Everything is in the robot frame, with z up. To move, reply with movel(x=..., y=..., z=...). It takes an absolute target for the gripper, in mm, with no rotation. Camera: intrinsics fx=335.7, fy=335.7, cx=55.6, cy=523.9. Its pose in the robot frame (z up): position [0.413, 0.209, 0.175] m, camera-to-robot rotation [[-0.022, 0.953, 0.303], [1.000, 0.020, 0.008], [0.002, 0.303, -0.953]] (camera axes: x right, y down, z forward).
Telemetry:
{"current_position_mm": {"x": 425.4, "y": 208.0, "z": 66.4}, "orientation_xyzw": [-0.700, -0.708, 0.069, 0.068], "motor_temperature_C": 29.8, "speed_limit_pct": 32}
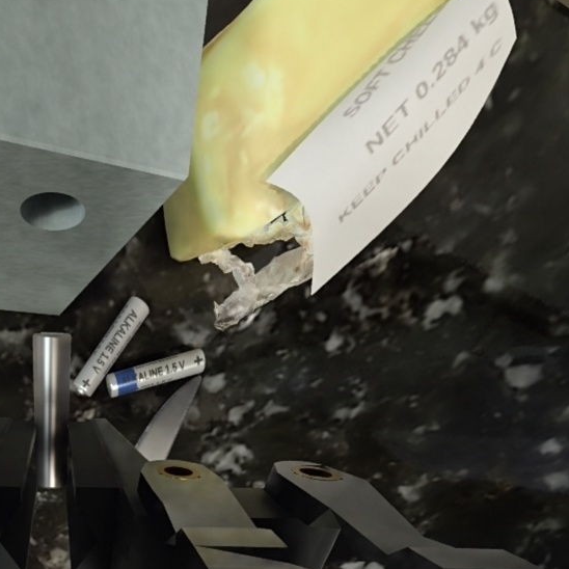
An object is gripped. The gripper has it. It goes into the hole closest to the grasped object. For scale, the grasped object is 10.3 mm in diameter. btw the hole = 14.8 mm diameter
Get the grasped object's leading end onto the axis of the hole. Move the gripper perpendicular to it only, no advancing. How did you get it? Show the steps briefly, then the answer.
Now at {"x": 425.4, "y": 208.0, "z": 66.4}
Move by {"x": 0.0, "y": -0.2, "z": 6.7}
x: 425.4 + 0.0 = 425.4
y: 208.0 - 0.2 = 207.8
z: 66.4 + 6.7 = 73.1
=> movel(x=425.4, y=207.8, z=73.1)

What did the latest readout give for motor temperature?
29.8 C
